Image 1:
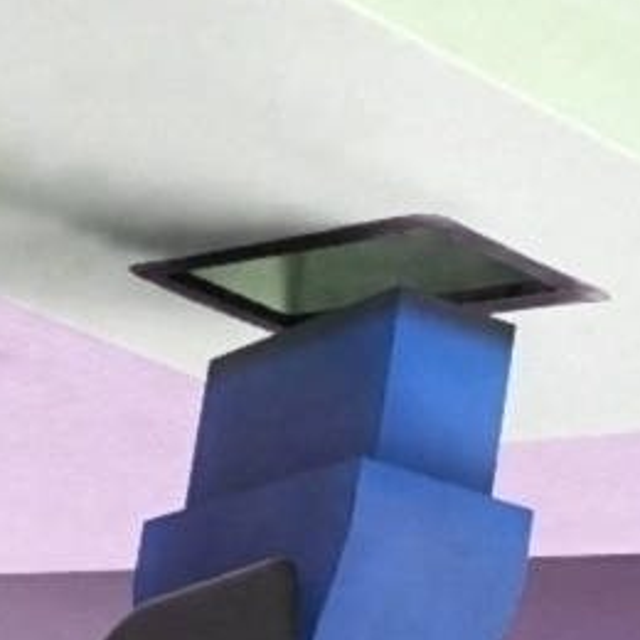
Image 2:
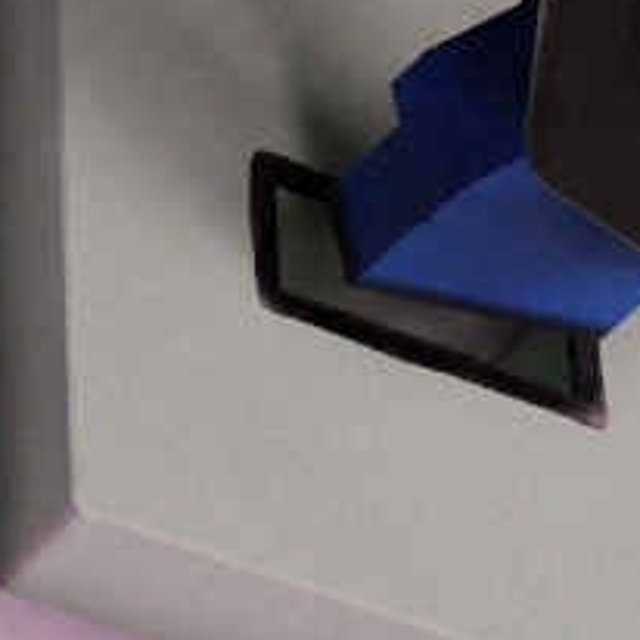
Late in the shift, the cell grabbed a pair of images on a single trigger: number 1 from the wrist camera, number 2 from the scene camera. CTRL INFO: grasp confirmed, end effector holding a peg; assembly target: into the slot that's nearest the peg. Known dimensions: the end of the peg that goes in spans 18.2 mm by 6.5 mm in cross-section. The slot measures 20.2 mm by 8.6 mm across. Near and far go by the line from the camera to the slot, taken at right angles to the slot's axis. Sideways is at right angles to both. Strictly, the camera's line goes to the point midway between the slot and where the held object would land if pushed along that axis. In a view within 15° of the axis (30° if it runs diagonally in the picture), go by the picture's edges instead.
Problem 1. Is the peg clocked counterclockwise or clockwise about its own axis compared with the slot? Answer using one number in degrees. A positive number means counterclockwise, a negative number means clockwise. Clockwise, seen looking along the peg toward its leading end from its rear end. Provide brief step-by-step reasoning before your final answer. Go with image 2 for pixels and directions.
Across its leading end, its midline runs from [452, 218] to [475, 314]
Matched to the slot, that would run from [461, 221] to [466, 311]
So it's rolled about 11° counterclockwise
Answer: +11
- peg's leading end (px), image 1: [355, 343]
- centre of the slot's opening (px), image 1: [354, 282]
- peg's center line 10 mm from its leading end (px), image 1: [324, 542]
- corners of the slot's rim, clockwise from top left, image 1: [159, 275], [435, 228], [565, 291], [285, 329]
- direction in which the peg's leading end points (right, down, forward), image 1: [0.16, -0.96, 0.22]
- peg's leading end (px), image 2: [464, 266]
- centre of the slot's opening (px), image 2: [427, 287]
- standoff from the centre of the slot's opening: 3.0 mm
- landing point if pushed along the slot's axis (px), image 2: [435, 295]
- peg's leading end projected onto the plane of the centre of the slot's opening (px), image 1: [367, 284]
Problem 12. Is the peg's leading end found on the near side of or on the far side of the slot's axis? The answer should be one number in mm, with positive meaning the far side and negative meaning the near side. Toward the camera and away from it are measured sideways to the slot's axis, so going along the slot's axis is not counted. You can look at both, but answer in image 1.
-0.2
